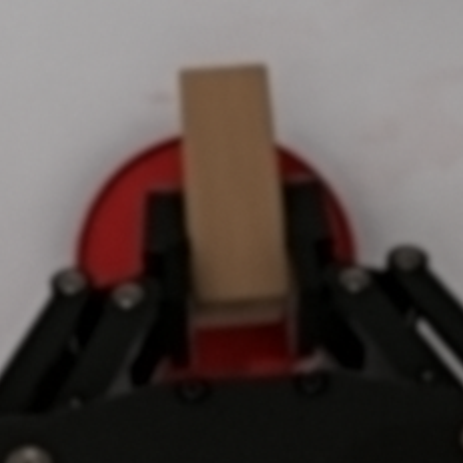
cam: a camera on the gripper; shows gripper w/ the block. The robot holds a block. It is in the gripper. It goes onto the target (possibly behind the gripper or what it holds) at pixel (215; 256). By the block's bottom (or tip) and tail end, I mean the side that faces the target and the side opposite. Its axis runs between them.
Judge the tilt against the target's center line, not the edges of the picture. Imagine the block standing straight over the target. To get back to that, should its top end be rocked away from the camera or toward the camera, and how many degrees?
Away from the camera, 2.8 degrees.
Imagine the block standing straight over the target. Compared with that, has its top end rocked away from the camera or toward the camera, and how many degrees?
Toward the camera, 2.8 degrees.
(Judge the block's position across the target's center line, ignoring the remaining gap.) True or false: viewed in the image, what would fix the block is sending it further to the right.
False
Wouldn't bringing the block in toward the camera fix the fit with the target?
Yes
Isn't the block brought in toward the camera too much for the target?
No
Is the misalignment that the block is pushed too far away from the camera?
Yes
